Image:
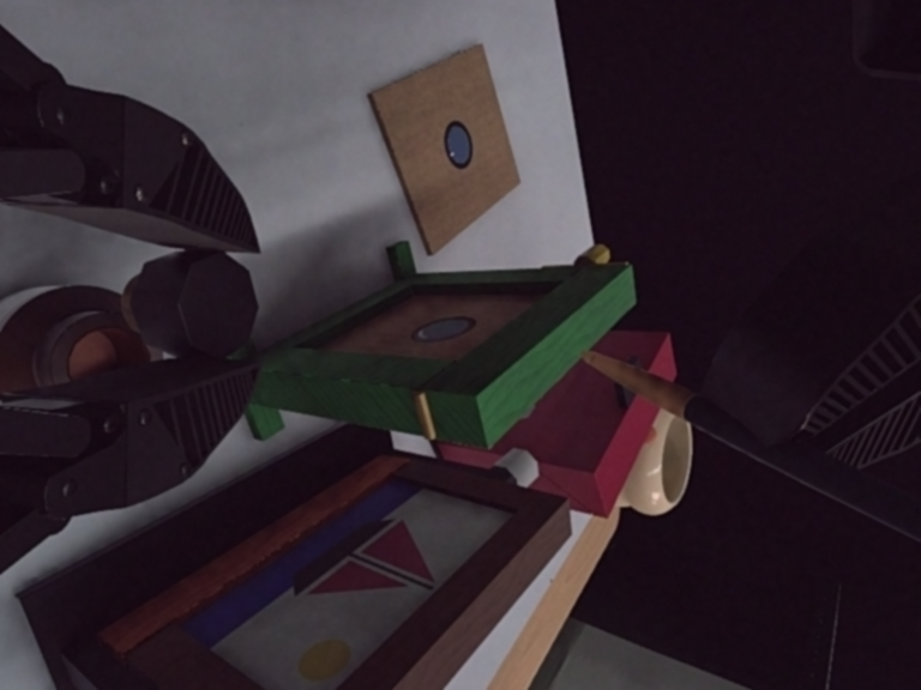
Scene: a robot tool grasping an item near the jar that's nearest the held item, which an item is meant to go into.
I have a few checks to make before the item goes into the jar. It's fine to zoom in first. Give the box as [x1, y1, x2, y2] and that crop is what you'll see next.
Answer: [0, 160, 290, 450]
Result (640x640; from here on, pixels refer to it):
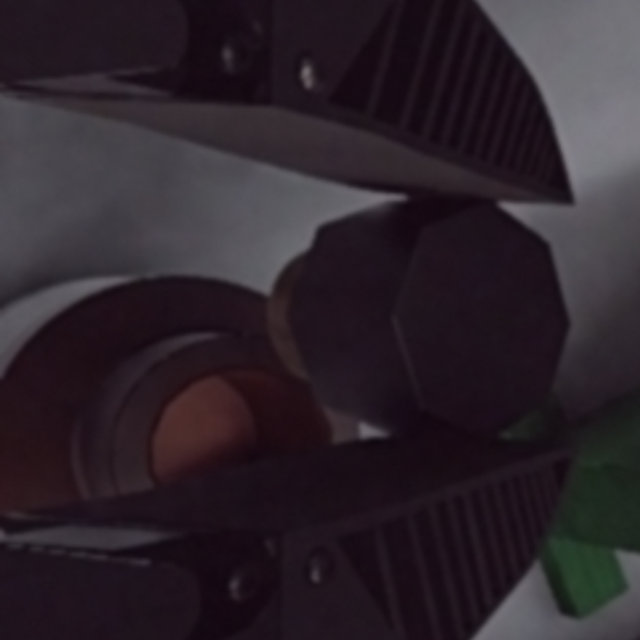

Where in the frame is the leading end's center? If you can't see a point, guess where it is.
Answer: (326, 315)

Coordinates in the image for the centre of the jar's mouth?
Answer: (244, 450)

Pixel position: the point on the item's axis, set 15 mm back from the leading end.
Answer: (409, 318)

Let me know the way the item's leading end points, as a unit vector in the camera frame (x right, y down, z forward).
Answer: [-0.94, -0.05, 0.35]

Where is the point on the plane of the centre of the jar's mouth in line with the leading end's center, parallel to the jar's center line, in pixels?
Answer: (273, 315)

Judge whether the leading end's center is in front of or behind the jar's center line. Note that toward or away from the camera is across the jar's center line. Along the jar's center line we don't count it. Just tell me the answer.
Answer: Behind

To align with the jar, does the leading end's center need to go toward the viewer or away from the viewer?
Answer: Toward

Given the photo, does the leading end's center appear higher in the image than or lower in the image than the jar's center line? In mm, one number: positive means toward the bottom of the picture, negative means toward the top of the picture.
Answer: -20

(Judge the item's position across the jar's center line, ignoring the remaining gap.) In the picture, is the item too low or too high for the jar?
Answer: It's too high in the picture.

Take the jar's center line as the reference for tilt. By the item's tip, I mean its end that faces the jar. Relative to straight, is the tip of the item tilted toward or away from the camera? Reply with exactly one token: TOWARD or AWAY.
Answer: TOWARD

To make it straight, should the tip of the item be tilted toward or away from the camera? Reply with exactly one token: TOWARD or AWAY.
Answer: AWAY
